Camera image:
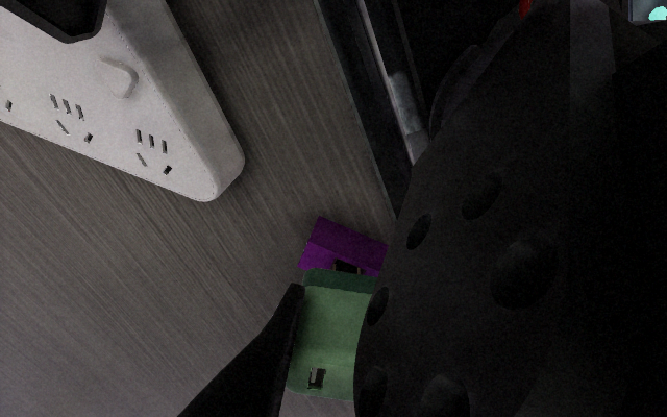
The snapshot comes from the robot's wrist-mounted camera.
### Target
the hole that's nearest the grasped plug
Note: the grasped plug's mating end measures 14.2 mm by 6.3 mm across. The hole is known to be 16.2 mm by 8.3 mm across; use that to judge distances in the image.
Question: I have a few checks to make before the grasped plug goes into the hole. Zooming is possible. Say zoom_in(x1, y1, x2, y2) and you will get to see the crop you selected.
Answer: zoom_in(280, 230, 410, 360)
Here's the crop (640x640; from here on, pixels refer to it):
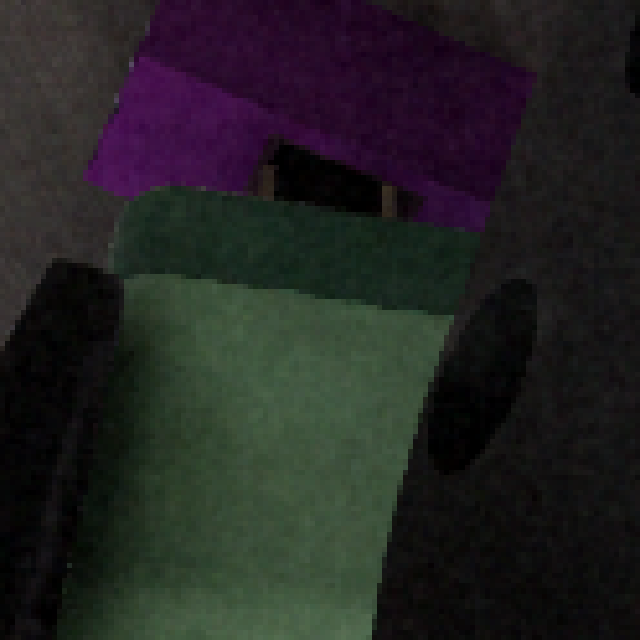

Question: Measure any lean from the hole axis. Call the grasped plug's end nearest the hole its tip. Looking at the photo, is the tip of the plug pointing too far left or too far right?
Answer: It's pointing too far left.

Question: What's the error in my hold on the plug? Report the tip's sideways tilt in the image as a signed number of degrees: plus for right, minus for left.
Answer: -7°

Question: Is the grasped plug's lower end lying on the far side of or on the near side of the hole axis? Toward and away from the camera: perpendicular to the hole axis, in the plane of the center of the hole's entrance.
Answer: near side

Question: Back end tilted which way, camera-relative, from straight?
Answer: Toward the camera.

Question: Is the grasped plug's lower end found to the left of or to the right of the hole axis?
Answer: left

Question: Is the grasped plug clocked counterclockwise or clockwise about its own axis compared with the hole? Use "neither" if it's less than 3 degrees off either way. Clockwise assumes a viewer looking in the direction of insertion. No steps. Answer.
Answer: counterclockwise

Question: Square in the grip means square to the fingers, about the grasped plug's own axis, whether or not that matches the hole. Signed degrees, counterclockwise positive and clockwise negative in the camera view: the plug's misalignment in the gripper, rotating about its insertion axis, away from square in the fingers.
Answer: 12°

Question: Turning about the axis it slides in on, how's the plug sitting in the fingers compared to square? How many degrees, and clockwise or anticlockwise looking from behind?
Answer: 12 degrees anticlockwise
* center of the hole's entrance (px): [333, 194]
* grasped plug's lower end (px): [323, 193]
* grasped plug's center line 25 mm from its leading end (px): [317, 371]
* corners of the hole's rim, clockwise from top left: [281, 140], [414, 197], [385, 246], [254, 191]
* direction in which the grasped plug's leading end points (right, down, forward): [0.06, -0.48, 0.87]

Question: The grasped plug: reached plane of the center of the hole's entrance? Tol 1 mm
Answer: no
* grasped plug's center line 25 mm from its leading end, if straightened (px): [285, 370]
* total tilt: 7 degrees
